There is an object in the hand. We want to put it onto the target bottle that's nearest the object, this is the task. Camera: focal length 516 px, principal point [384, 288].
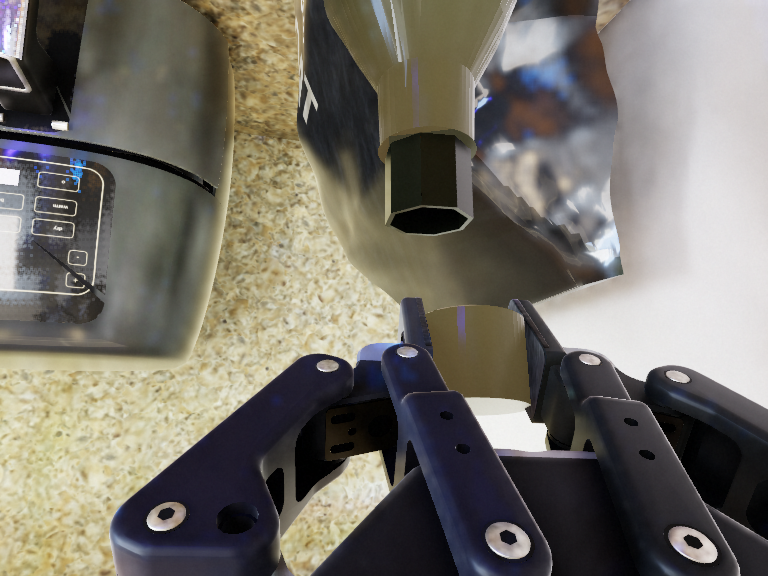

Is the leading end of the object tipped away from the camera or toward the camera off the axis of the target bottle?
away
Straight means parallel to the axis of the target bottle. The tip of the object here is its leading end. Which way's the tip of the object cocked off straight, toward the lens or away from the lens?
Away
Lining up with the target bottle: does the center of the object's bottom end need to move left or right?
left
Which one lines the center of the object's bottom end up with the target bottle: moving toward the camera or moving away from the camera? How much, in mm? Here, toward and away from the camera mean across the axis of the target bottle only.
toward, 9.3 mm
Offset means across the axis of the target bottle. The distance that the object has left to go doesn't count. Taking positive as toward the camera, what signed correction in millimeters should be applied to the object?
+9.3 mm
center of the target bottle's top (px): [428, 221]
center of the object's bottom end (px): [469, 322]
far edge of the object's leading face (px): [468, 337]
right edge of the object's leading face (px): [524, 321]
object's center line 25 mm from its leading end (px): [473, 405]
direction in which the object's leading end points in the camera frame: [0.02, -0.93, 0.37]
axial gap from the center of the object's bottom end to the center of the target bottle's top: 29.2 mm
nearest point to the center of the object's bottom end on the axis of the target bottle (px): [430, 317]
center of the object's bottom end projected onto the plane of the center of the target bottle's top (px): [466, 230]
